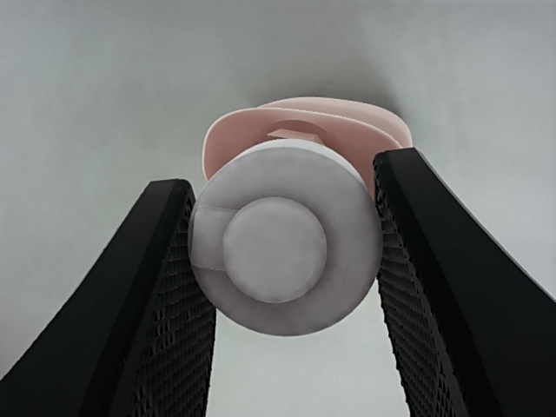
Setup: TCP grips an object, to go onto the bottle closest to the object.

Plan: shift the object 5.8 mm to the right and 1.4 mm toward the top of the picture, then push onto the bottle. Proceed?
No. That move goes the wrong way. Tilt the object's back end 8 deg to the left, pivoting on its leading end. Shift the object 5.8 mm to the left and 1.4 mm toward the top of the picture. Then slide it straight on.

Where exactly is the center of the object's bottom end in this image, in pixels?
(289, 221)

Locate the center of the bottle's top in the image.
(279, 187)

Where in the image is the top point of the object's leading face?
(290, 137)

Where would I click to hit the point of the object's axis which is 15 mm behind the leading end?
(283, 248)

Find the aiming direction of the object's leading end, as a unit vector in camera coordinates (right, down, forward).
[0.08, -0.20, 0.98]

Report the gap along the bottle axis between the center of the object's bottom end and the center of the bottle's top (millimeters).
19.9 mm

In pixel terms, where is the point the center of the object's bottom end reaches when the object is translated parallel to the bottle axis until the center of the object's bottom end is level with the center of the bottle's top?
(310, 195)

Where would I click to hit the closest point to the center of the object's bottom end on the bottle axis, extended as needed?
(252, 210)
